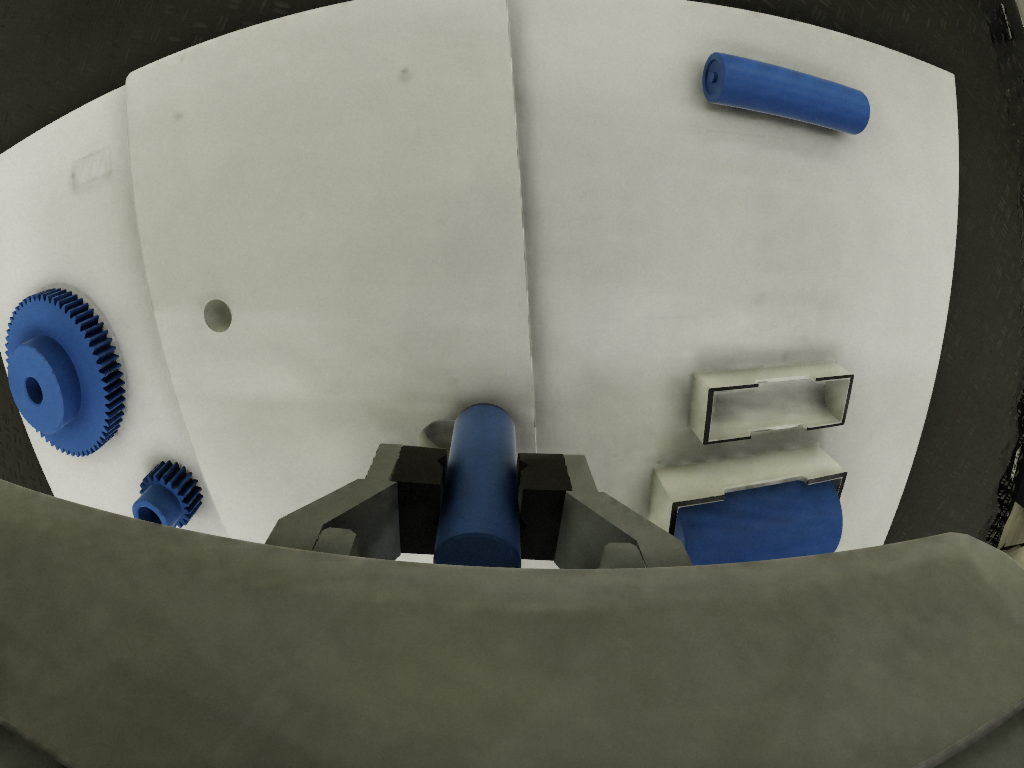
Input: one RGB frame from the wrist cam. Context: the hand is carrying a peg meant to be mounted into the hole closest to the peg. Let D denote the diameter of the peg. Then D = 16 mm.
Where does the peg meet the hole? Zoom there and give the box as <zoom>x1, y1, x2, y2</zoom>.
<zoom>290, 300, 610, 620</zoom>
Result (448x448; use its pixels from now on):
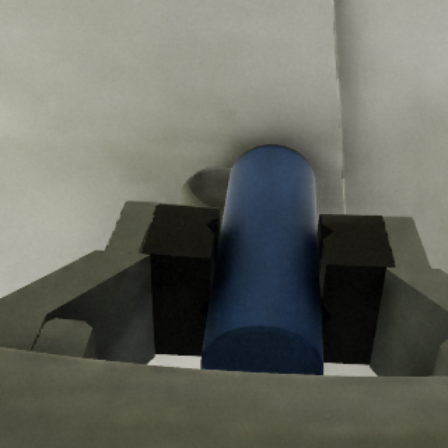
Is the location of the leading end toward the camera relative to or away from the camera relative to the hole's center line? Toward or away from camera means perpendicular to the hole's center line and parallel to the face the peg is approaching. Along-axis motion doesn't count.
Toward
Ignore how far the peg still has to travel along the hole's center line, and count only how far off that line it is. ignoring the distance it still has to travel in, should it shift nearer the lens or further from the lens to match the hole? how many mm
further from the lens, 7 mm
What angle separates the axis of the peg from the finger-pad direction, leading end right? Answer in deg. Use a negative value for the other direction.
1
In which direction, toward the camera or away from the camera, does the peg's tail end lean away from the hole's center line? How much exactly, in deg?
Away, 4°
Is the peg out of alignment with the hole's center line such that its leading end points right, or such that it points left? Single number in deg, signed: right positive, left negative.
1
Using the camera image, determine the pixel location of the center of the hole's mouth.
[221, 206]
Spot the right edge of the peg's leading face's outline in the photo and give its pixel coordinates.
[314, 184]
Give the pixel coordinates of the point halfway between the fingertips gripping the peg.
[267, 243]
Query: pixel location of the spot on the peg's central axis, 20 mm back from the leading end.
[268, 243]
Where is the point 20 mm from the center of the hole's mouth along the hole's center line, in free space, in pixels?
[213, 264]
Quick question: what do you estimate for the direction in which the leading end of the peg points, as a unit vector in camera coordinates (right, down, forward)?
[-0.02, -0.43, 0.90]
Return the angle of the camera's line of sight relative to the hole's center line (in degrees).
30°
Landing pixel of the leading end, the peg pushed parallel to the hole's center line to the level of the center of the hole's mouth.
[272, 177]
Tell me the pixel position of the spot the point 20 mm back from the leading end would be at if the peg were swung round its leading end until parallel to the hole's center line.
[271, 237]
